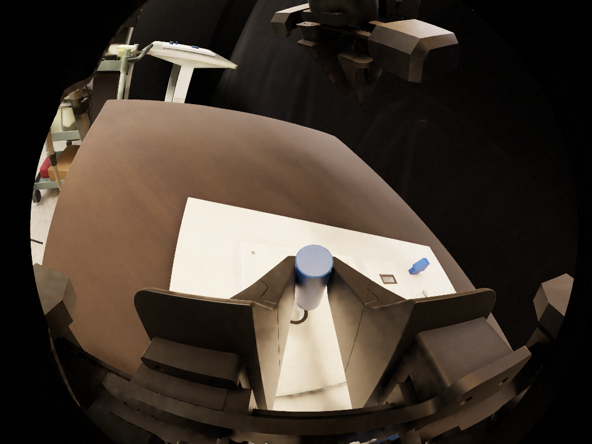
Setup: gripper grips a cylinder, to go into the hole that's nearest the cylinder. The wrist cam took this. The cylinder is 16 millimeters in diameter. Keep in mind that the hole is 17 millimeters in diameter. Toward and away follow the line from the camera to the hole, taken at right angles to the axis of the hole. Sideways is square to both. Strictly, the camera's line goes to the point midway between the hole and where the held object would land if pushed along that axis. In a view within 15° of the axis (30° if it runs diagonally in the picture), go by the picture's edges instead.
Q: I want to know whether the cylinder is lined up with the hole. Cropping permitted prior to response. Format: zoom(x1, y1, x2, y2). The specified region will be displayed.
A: zoom(240, 230, 400, 390)
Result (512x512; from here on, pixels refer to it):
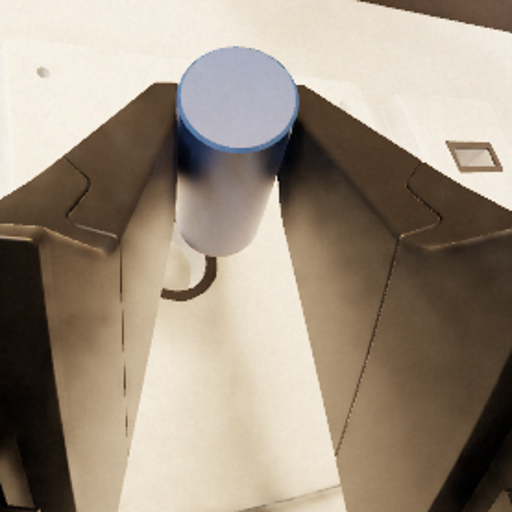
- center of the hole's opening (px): (171,253)
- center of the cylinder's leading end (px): (218,218)
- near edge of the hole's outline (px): (145,276)
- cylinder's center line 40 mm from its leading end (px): (233,126)
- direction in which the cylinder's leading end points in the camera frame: [-0.01, 0.63, 0.78]
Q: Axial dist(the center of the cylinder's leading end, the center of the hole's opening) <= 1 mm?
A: no
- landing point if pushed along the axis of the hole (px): (177,256)
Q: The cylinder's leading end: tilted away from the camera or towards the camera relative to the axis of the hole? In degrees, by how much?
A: away, 24°
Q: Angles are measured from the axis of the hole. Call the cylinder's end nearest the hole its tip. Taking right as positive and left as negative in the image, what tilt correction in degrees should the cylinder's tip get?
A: -11°
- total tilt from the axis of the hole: 27°
